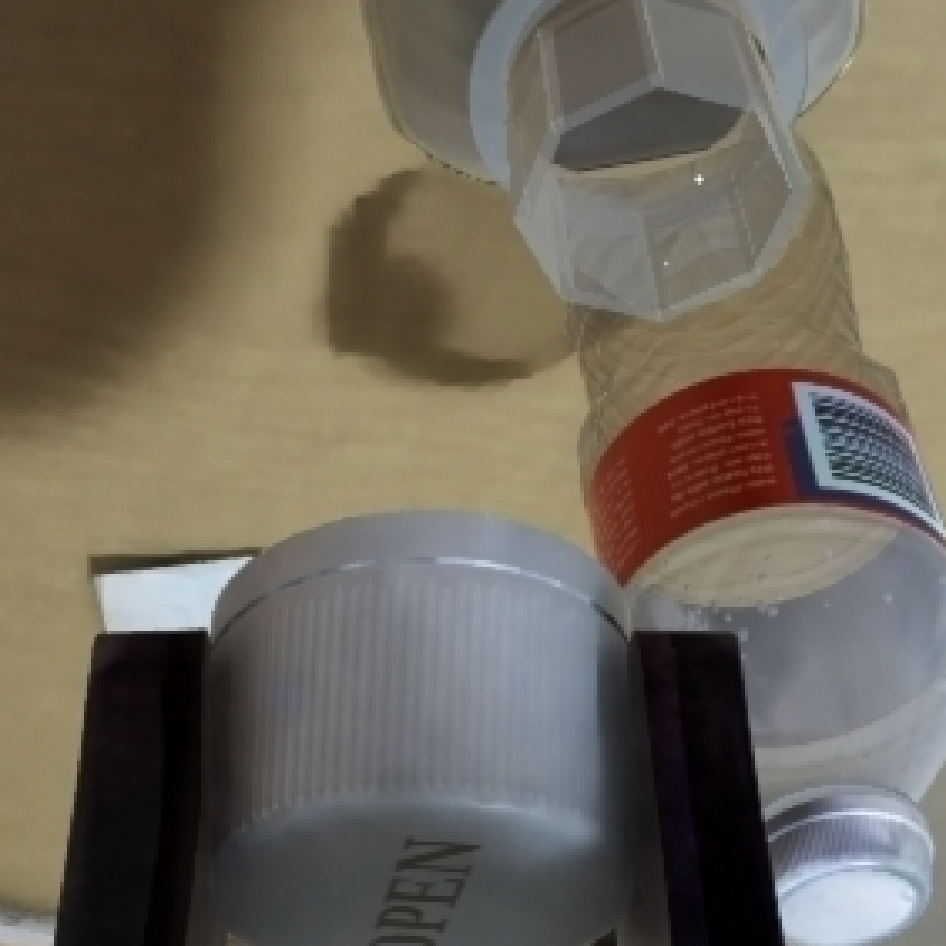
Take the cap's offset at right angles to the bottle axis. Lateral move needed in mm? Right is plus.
22.6 mm

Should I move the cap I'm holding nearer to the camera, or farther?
I should move it nearer.

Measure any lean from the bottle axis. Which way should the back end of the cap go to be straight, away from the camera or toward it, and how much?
Toward the camera, 9 degrees.

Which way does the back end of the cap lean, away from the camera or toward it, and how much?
Away from the camera, 9 degrees.
